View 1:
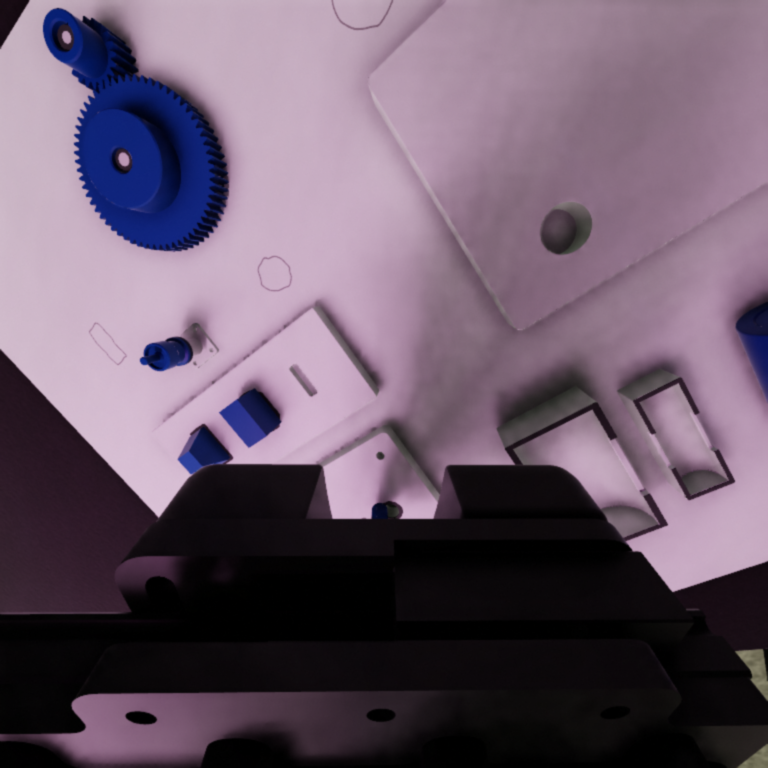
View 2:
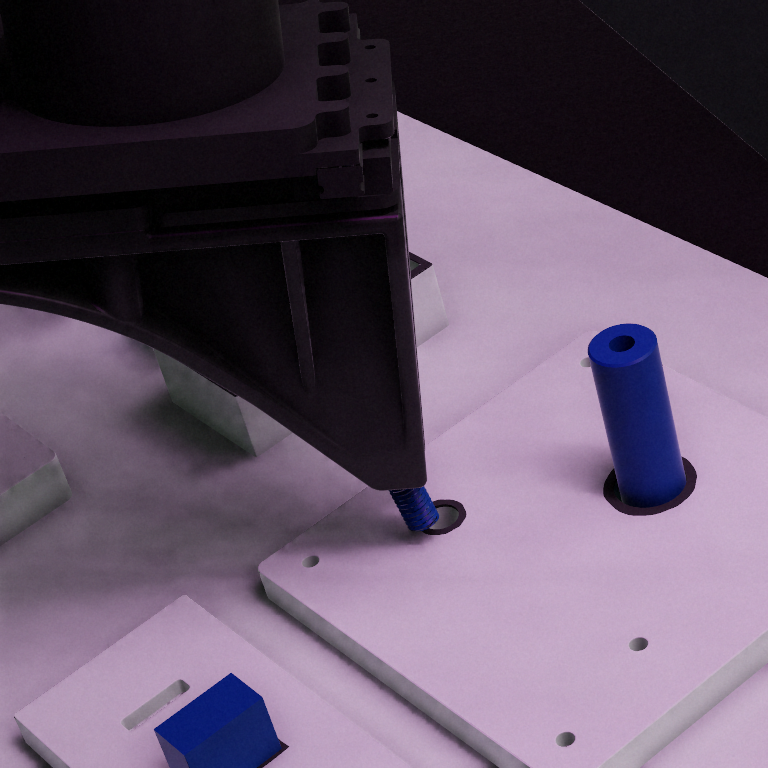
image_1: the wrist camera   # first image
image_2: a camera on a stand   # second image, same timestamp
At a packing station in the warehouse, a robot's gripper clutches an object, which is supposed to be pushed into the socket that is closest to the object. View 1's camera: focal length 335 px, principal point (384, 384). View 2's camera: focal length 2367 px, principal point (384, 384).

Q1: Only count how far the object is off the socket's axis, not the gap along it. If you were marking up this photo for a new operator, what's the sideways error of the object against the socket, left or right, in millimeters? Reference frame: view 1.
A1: Left, 5.8 mm

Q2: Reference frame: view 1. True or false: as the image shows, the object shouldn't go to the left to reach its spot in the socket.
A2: True

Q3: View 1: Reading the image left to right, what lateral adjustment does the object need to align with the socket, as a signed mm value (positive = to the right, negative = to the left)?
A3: +5.8 mm

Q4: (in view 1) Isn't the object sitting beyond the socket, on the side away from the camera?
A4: No

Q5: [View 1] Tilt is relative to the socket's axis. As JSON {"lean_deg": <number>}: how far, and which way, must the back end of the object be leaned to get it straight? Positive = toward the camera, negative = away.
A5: {"lean_deg": -12}

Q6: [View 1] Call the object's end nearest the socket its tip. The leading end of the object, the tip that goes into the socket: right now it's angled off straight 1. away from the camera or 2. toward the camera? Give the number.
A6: 1

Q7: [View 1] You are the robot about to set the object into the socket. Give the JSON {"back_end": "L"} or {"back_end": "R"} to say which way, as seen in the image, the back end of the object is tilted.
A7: {"back_end": "R"}
